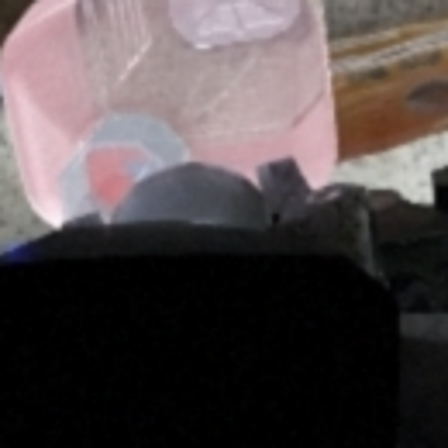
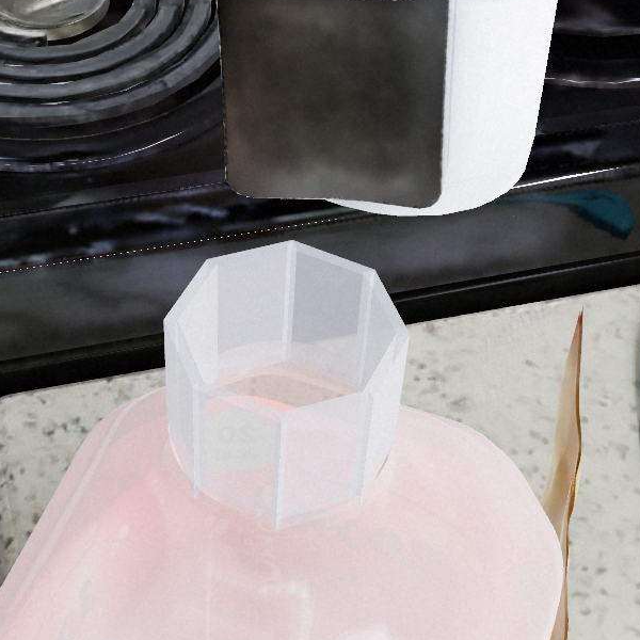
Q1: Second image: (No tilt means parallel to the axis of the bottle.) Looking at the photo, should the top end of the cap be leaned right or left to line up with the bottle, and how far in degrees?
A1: Left, 4°
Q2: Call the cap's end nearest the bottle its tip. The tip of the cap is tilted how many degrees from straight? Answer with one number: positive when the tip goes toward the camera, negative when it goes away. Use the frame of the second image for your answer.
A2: +8°
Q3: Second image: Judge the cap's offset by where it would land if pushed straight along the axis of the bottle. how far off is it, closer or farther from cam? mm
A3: farther, 15 mm
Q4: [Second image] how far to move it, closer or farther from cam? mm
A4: closer, 15 mm
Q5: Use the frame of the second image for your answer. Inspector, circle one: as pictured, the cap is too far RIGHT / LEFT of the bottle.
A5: Right
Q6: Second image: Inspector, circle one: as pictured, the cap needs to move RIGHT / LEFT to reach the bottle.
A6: Left
